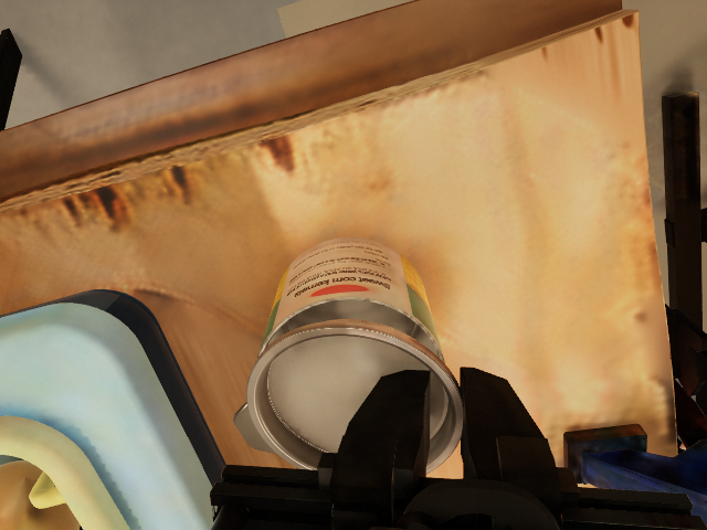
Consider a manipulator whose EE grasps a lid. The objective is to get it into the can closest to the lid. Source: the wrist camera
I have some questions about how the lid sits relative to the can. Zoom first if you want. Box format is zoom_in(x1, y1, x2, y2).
zoom_in(190, 150, 510, 470)
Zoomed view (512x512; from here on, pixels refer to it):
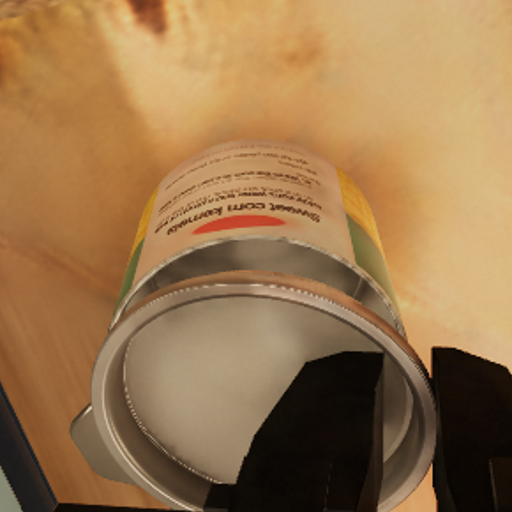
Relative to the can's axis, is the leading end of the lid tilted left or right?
right
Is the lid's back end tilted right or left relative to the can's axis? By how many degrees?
left, 8 deg
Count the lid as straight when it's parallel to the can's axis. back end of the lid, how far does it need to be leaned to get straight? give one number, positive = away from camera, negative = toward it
-9°
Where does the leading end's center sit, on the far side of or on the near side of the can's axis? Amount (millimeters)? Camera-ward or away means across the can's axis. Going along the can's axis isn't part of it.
near side, 3 mm
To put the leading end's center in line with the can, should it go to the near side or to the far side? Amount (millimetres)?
far side, 3 mm
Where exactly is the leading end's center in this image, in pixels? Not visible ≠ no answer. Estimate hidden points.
[267, 387]
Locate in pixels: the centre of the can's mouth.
[256, 372]
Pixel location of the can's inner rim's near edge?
[256, 239]
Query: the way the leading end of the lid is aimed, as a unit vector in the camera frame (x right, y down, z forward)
[0.14, -0.51, 0.85]
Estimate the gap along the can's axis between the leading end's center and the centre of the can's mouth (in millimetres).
10 mm
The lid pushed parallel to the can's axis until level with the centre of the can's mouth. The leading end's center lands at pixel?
[266, 358]
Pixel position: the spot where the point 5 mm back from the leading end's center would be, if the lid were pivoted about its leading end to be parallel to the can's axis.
[267, 404]
